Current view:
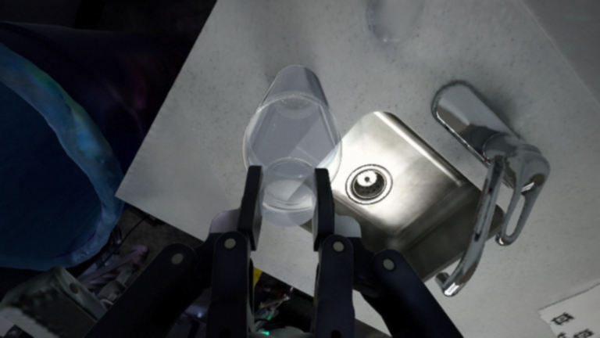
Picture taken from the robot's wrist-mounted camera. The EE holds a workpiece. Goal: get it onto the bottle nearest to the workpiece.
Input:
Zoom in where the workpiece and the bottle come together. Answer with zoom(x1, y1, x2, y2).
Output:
zoom(220, 130, 330, 240)
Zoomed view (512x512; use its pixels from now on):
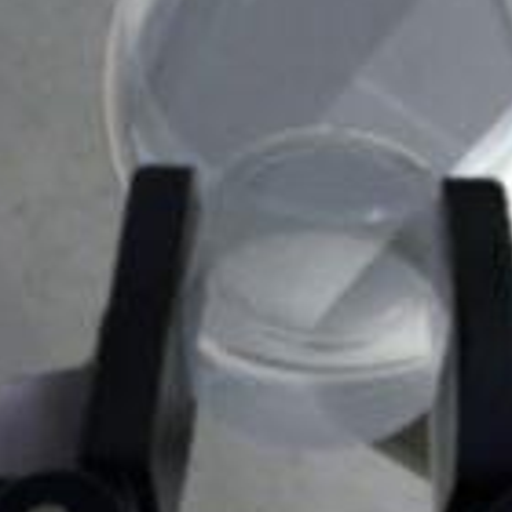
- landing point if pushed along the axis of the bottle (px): [320, 249]
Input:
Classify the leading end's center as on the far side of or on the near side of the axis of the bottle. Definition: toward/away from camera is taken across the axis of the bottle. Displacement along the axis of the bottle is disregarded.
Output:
near side
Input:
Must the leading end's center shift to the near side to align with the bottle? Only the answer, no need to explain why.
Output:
no
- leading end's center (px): [319, 253]
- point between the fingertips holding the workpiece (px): [321, 225]
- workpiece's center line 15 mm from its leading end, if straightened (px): [314, 328]
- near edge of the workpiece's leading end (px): [327, 141]
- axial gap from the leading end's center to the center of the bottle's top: 0.9 mm
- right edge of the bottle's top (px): [467, 271]
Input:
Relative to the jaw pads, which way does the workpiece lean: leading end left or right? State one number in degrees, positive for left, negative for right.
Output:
0
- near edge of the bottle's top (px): [335, 135]
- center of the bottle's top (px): [326, 262]
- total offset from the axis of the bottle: 1.9 mm
